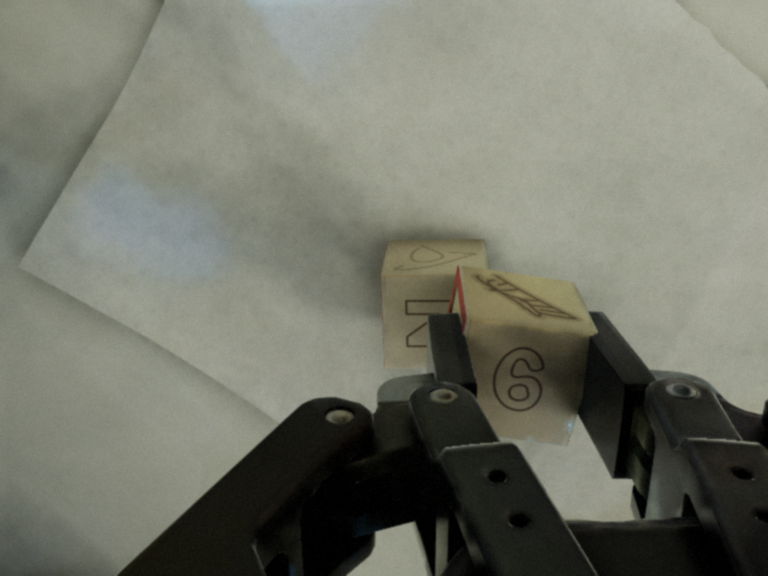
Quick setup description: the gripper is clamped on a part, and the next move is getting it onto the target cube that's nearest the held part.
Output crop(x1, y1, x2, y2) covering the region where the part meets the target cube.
crop(310, 160, 720, 570)
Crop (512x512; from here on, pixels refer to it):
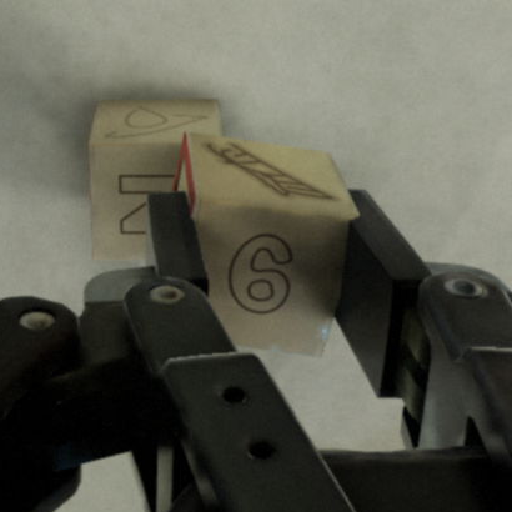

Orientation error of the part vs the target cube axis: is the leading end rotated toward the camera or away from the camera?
toward

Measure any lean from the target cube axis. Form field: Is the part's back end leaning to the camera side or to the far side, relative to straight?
The back end leans 2° to the far side.

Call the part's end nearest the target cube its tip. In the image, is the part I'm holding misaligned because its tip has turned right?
No

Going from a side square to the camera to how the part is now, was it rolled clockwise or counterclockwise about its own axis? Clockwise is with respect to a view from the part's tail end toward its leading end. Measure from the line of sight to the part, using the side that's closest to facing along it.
clockwise

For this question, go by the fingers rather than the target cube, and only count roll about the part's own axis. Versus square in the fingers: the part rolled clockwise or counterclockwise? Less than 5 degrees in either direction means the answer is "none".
clockwise

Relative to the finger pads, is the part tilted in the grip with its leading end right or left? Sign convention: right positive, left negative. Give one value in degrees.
3

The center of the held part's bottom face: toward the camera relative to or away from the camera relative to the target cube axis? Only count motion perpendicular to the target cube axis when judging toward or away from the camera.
toward

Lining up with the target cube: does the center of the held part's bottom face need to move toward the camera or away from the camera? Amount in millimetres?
away, 3.2 mm

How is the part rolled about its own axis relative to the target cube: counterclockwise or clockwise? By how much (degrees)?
clockwise, 11 degrees

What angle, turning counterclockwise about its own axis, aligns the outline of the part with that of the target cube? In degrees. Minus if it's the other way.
11
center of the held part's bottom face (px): [240, 204]
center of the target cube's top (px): [156, 204]
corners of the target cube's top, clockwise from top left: [87, 143], [225, 142], [222, 263], [92, 262]
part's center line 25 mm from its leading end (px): [256, 268]
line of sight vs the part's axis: 29 degrees
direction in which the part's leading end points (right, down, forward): [0.04, -0.42, 0.91]
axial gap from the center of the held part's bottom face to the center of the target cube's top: 8.9 mm
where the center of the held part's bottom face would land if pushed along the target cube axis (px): [237, 186]
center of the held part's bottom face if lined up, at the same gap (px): [156, 223]
